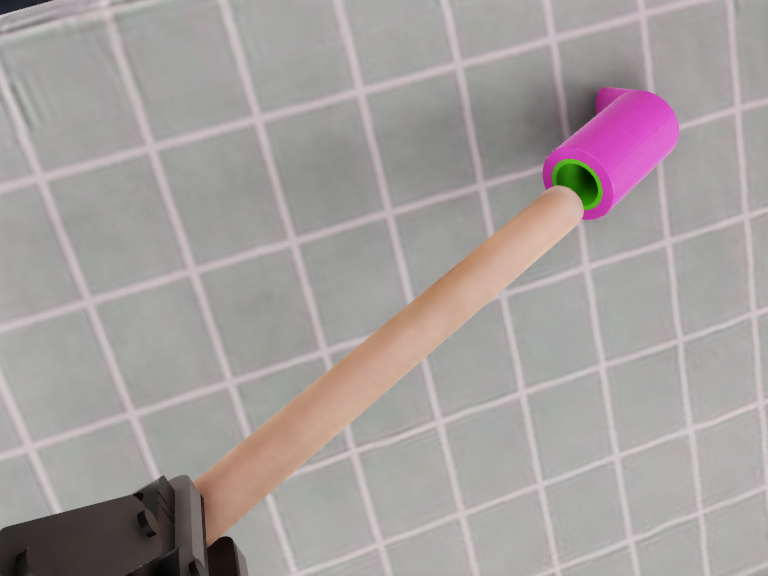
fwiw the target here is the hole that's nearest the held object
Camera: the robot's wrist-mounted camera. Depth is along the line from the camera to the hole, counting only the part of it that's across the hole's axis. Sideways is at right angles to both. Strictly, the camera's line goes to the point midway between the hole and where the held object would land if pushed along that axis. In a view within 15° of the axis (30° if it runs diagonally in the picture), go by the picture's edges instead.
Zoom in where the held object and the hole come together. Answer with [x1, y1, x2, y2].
[450, 120, 630, 300]
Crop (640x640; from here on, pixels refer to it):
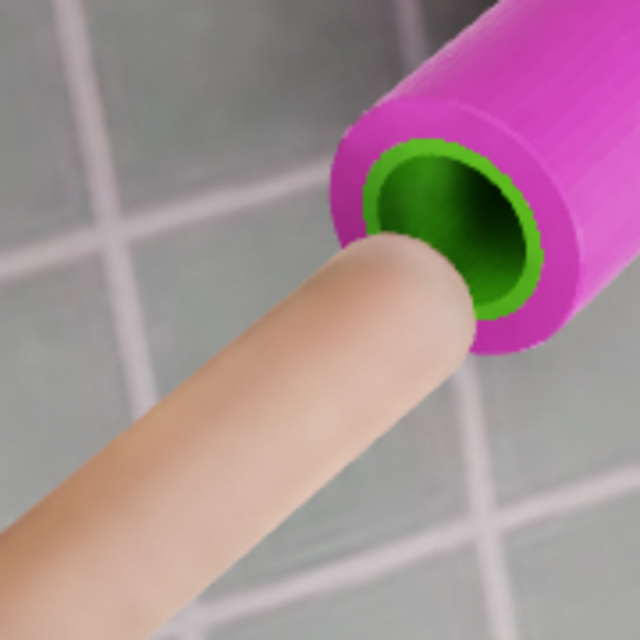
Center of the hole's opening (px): (450, 230)
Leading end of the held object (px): (425, 287)
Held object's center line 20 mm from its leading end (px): (290, 402)
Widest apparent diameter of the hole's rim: 170 px
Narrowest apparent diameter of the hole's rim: 125 px
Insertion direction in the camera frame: [0.66, -0.55, 0.51]
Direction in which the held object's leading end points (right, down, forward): [0.71, -0.57, 0.42]
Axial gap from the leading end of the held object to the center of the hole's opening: 7.1 mm
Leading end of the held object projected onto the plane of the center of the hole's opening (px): (466, 250)
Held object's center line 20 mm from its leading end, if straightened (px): (305, 395)
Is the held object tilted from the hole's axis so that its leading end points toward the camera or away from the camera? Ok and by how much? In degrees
6.2° toward
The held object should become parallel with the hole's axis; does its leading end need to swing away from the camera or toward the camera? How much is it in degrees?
6.2° away
